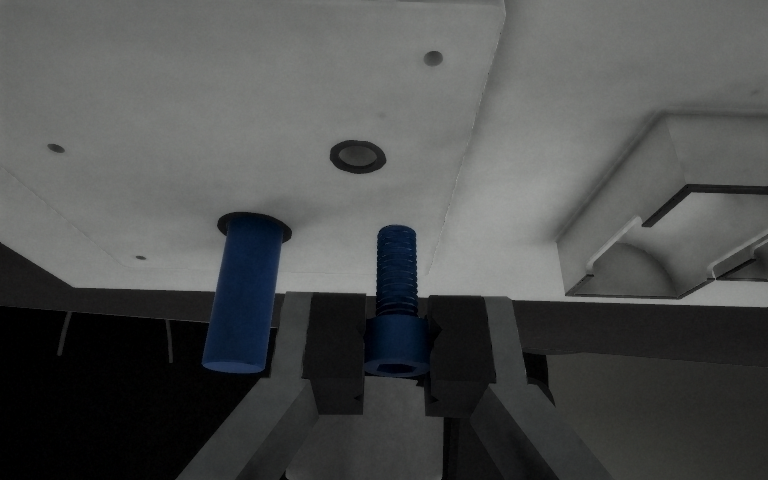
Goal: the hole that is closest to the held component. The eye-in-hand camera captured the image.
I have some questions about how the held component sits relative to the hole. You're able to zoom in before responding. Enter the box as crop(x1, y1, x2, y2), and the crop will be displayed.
crop(190, 60, 500, 370)
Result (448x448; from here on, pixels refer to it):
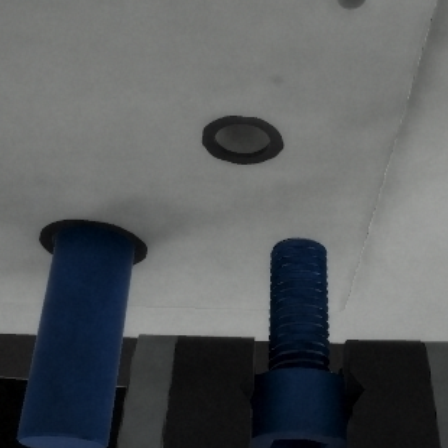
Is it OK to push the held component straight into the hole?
Not yet. Swing the held component's tail end 4° away from the camera, pivoting on its leading end. Move the held component 9.1 mm left. Then push it straight in.
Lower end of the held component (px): x=298, y=250
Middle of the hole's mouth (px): x=242, y=141
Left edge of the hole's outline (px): x=214, y=140
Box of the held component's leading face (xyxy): [270, 235, 327, 265]
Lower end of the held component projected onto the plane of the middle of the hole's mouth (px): x=299, y=143
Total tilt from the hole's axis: 4°
